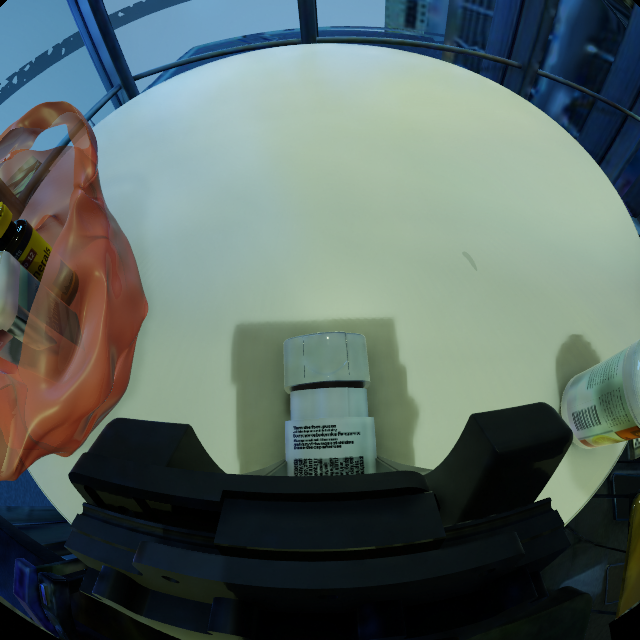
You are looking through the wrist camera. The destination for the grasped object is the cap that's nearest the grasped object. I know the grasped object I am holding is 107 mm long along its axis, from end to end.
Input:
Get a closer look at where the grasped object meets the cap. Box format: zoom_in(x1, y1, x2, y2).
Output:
zoom_in(250, 340, 390, 480)
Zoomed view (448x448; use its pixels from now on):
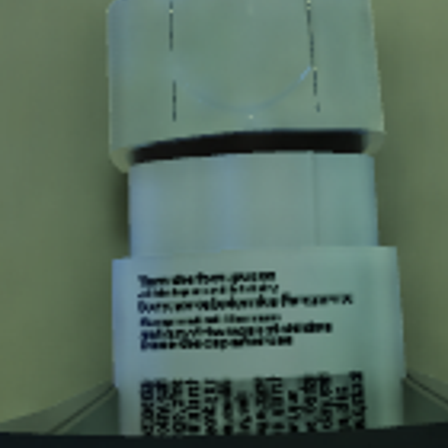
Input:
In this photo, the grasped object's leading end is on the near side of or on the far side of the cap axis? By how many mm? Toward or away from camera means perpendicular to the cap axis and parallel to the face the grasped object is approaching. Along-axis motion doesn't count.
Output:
Unclear from this view: probably between 3 mm to the near side and 7 mm to the far side. I'd look again from closer, or from another side.
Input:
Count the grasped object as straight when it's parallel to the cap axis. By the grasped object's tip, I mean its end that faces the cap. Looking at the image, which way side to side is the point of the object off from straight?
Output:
Right
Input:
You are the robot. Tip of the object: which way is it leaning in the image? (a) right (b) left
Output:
a
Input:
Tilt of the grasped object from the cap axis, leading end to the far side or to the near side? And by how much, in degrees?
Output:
1 degree to the near side
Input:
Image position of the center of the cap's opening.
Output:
x=248, y=153
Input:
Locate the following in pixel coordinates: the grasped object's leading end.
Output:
x=251, y=170
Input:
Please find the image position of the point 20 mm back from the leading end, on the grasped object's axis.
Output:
x=256, y=290
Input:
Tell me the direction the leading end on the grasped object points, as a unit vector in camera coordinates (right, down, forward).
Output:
[-0.03, -0.90, 0.43]
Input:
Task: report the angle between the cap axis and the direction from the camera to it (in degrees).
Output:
76
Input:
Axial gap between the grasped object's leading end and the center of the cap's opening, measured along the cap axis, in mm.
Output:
3 mm
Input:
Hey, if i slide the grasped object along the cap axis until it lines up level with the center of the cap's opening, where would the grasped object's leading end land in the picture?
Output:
x=250, y=153
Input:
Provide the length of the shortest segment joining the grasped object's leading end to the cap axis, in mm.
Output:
0
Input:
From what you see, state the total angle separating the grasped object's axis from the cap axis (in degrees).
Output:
2
